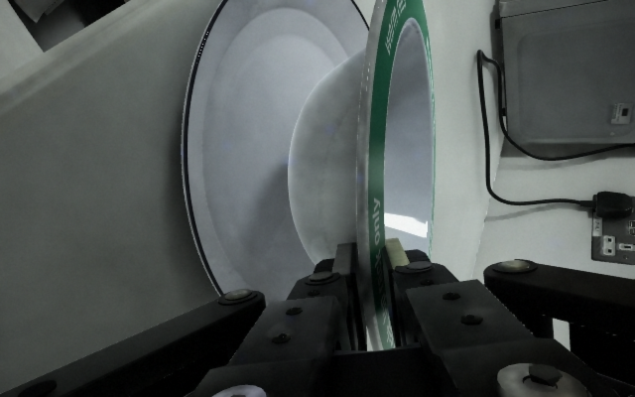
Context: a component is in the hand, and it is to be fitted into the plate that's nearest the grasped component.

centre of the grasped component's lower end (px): (320, 176)
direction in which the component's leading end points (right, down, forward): [-0.93, -0.03, 0.38]
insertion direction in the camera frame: [-0.84, -0.06, 0.53]
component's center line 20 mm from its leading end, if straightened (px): (357, 177)
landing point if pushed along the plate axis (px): (299, 175)
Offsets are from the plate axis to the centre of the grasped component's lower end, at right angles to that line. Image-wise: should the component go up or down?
Up
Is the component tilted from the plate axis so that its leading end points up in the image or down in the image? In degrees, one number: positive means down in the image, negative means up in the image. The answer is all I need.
1
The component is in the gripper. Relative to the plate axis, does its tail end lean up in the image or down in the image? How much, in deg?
1° up
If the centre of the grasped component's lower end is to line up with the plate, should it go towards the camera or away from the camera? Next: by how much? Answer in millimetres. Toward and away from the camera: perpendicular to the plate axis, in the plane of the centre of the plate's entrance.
26.9 mm away
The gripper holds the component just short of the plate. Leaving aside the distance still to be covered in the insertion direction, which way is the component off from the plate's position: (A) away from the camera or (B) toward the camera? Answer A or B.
B
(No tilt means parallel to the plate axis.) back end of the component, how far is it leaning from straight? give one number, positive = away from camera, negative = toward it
+10°
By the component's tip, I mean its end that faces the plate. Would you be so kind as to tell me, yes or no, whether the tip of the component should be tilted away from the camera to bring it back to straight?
Yes
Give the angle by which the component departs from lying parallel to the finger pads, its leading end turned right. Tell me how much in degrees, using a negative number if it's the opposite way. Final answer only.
-72
